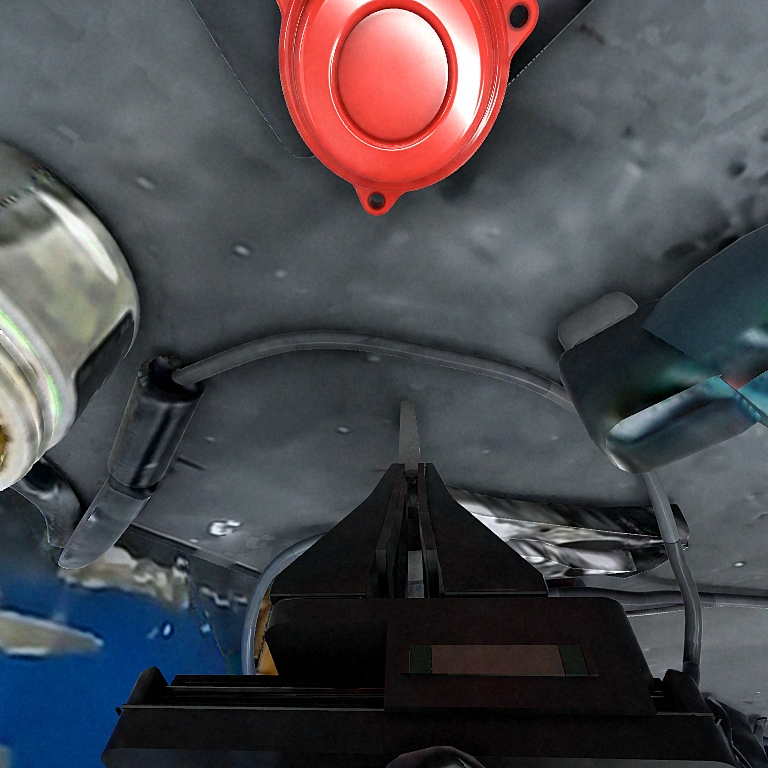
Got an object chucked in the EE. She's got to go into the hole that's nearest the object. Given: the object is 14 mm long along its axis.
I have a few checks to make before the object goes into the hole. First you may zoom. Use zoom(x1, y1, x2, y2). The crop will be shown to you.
zoom(360, 440, 460, 540)
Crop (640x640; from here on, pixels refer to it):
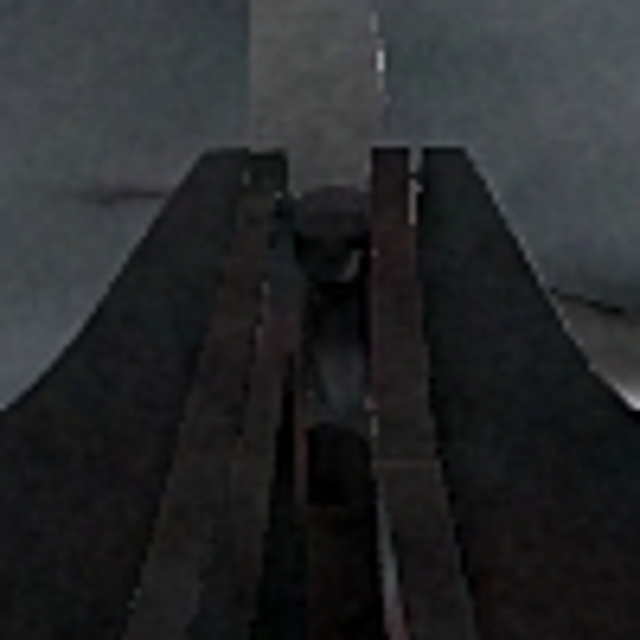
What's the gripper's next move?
Tilt the object's tail end 15° toward the viewer, pivoting on its leading end. Shift the object 1.8 mm to the left and 3.0 mm toward the viewer. Then push it straight in.
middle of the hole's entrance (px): (328, 464)
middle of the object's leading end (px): (351, 397)
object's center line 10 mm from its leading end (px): (338, 260)
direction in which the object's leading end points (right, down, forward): [0.10, 0.90, 0.42]
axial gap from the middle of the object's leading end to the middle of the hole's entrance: 2.3 mm
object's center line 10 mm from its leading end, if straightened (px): (341, 292)
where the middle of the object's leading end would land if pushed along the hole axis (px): (353, 420)
